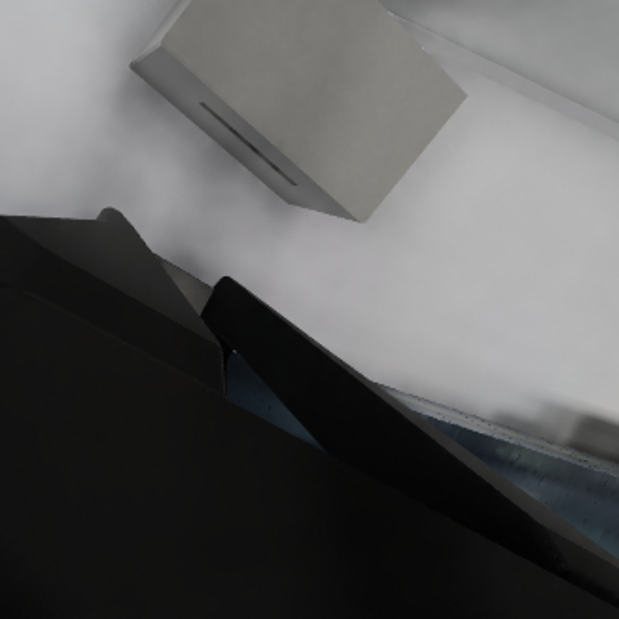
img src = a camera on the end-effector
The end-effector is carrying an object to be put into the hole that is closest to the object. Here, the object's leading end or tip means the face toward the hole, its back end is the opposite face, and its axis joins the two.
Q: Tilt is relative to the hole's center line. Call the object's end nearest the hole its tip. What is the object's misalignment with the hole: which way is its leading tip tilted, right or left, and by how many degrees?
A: Left, 8 degrees
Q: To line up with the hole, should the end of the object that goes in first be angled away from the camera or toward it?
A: toward
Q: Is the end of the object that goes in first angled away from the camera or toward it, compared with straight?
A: away
